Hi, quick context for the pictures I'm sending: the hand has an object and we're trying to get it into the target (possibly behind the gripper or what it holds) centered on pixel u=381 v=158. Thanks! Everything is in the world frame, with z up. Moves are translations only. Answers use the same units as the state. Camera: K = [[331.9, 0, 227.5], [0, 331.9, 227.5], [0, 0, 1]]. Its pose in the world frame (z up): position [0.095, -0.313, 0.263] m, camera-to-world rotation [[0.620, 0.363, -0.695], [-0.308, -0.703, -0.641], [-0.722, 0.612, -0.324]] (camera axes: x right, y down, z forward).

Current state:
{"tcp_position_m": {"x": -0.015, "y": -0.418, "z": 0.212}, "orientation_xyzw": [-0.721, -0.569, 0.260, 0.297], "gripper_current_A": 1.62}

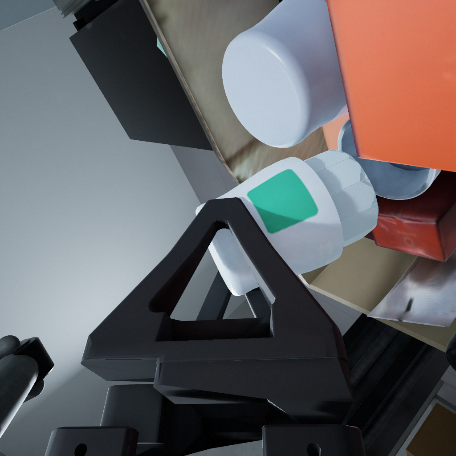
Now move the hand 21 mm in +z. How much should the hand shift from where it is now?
{"x": 0.000, "y": 0.000, "z": 0.021}
